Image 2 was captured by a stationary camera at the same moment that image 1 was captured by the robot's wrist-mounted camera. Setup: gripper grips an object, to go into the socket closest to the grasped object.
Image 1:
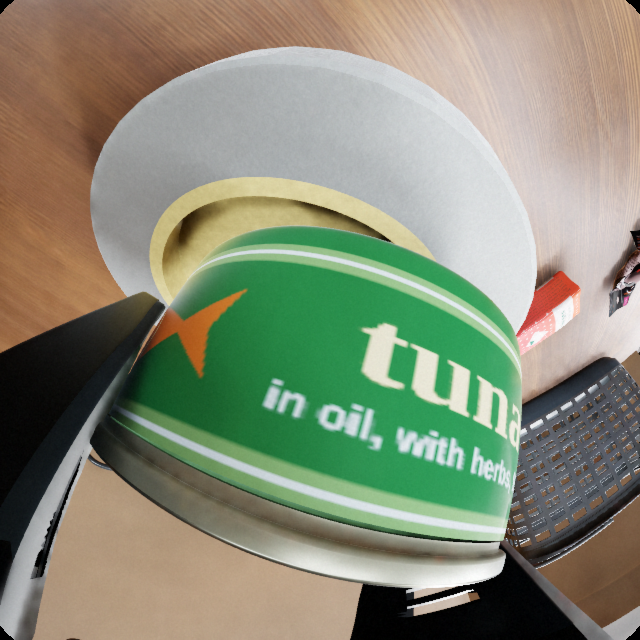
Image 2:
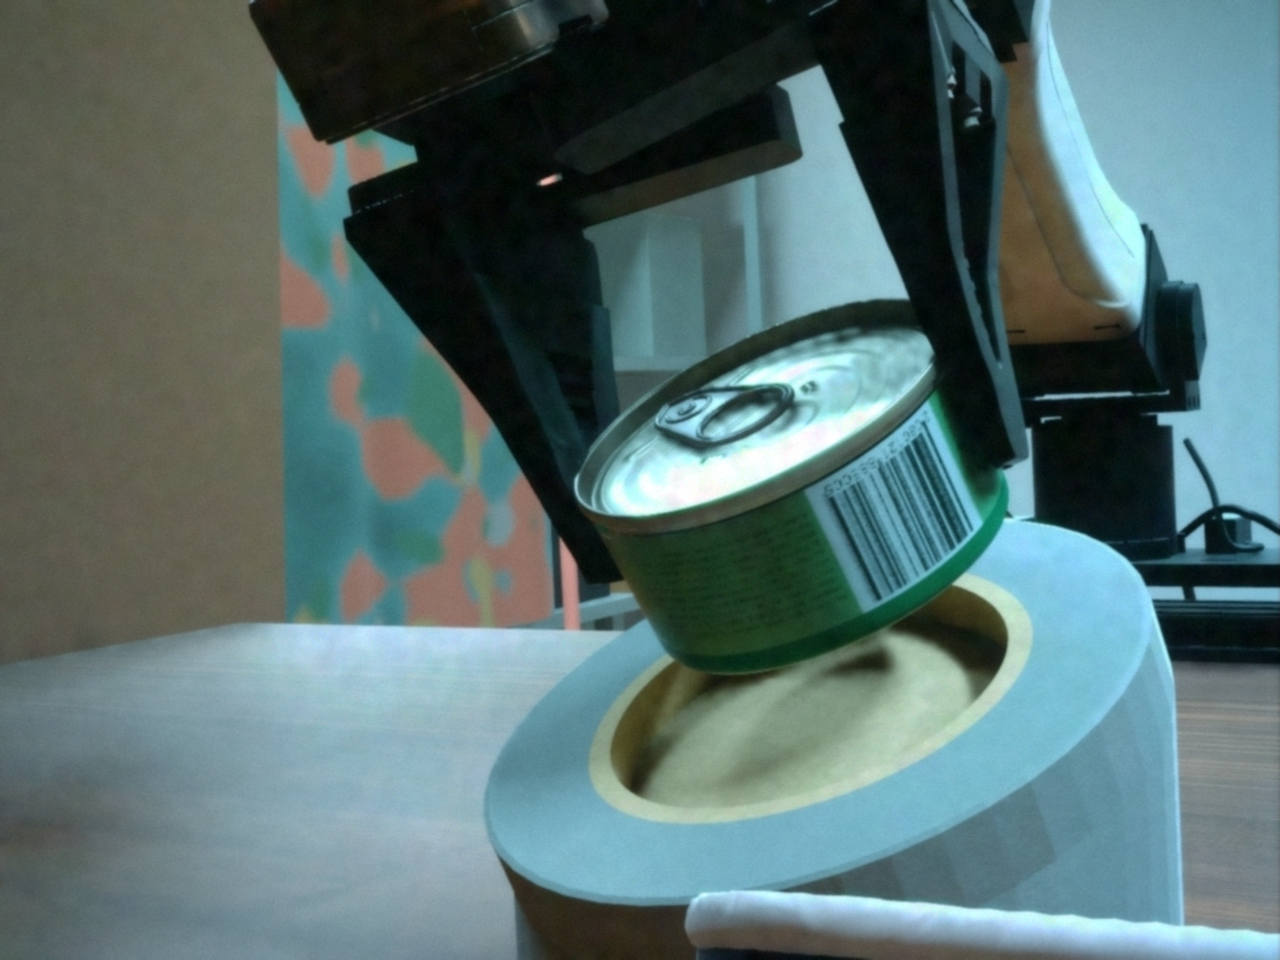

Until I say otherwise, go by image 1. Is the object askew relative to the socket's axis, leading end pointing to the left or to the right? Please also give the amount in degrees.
6 deg right
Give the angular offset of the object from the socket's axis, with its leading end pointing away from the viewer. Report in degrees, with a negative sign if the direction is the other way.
-1
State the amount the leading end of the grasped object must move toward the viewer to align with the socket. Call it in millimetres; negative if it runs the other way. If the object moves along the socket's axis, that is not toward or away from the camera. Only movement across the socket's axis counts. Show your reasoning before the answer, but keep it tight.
Image 1: leading end at [343, 355], socket at [287, 314]
Image 2: leading end at [831, 561], socket at [803, 683]
Let g be the gap along the axis, d the offset away from image 1's camera, and s the offset to the right in image 1
s ≈ 15.9 mm
In image 1 it looks 4.8 mm out along the axis: 0.84 g + 0.53 d - 0.06 s = 4.8
In image 2 it looks 19.9 mm out along the axis: 0.9 g - 0.43 d + 0.08 s = 19.9
Solving: g = 14.7 mm, d = -12.5 mm
Answer: -12.5
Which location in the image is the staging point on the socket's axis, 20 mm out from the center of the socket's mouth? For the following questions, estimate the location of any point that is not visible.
[266, 379]
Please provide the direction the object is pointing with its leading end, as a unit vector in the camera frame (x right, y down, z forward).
[0.30, -0.79, 0.53]
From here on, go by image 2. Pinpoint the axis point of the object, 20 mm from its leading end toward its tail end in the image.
[788, 474]
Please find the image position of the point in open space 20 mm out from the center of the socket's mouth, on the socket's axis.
[768, 591]
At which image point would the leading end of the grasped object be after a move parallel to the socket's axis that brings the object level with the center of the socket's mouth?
[855, 627]
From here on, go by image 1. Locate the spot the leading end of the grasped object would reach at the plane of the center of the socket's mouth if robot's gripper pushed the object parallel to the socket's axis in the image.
[352, 303]
